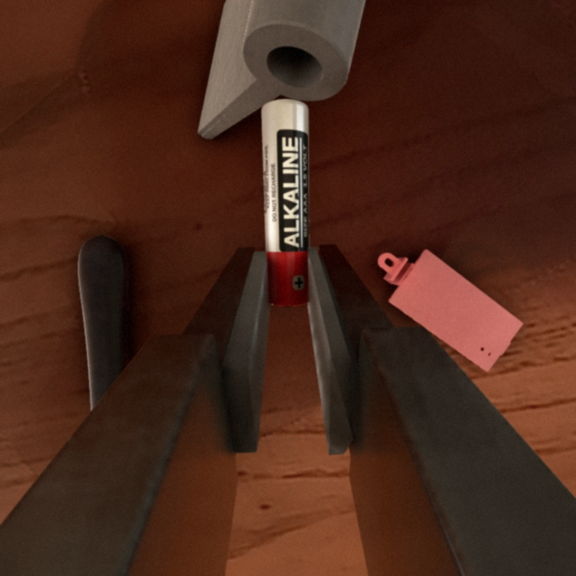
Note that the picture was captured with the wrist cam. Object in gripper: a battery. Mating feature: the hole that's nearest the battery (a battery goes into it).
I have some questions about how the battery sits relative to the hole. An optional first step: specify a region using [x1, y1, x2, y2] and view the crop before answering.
[110, 0, 420, 310]
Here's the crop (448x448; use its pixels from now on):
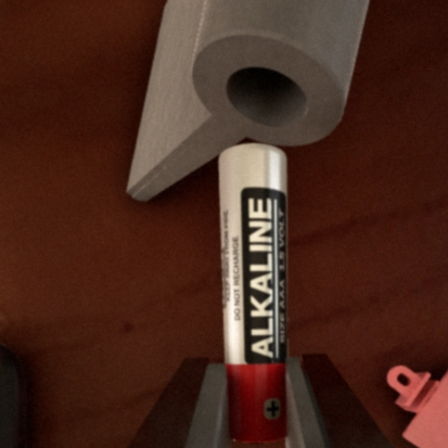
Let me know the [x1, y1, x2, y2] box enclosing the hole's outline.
[226, 66, 307, 126]
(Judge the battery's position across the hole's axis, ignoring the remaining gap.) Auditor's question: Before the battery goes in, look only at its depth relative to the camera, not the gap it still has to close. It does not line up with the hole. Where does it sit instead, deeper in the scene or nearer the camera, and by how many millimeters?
Nearer the camera, 2.6 mm
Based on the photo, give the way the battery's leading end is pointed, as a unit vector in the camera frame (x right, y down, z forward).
[-0.02, -0.99, -0.16]
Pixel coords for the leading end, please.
(252, 156)
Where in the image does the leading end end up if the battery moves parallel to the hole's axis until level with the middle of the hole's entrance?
(267, 88)
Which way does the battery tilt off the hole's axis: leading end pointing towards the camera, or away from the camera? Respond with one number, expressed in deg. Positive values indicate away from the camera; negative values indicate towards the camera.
-5
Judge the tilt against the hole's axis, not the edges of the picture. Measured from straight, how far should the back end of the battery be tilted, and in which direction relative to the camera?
5°, toward the camera
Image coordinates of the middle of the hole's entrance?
(266, 99)
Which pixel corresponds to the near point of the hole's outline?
(273, 70)
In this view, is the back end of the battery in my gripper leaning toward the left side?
No
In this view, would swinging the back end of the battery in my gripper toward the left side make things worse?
No
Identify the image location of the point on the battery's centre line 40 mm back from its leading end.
(257, 417)
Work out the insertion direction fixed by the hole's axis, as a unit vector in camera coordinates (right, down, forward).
[0.22, -0.97, -0.05]
